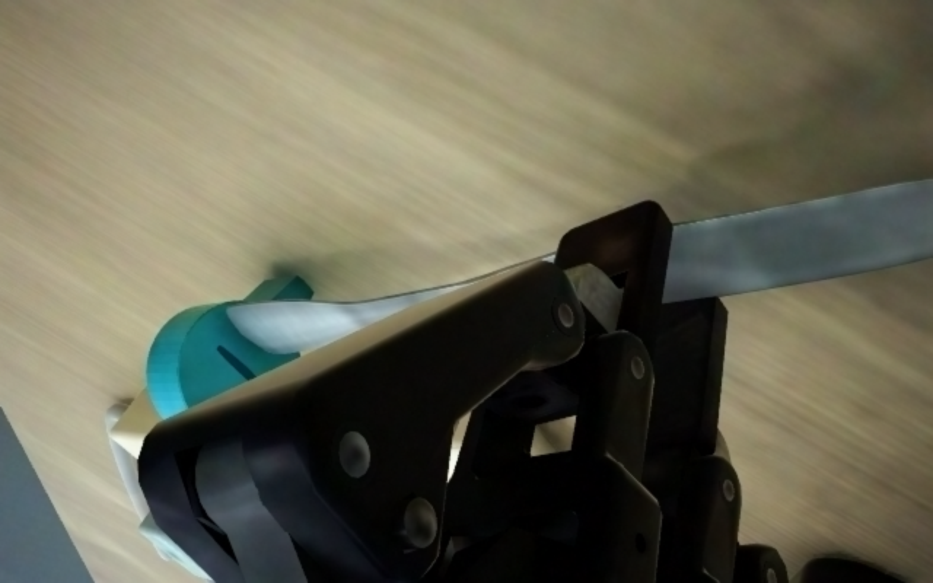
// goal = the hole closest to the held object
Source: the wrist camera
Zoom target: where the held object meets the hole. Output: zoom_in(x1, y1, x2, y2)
zoom_in(120, 230, 350, 460)
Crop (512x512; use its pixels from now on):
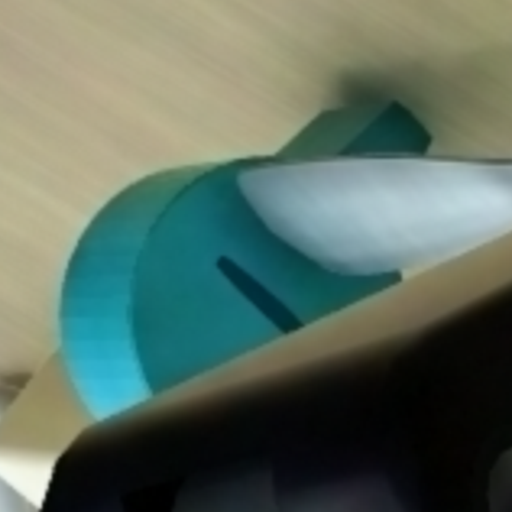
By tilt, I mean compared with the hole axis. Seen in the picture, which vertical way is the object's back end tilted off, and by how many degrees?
Up, 3°
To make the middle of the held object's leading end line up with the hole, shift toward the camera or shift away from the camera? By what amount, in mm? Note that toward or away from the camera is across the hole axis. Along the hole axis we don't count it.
Away, 1.1 mm
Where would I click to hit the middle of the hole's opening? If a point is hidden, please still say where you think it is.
(275, 311)
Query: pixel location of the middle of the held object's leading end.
(272, 225)
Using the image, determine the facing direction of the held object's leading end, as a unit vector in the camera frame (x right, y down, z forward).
[-0.71, 0.12, 0.70]
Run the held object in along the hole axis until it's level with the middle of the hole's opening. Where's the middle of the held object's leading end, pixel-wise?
(265, 225)
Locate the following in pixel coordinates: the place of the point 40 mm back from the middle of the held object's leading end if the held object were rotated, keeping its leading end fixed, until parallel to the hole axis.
(435, 211)
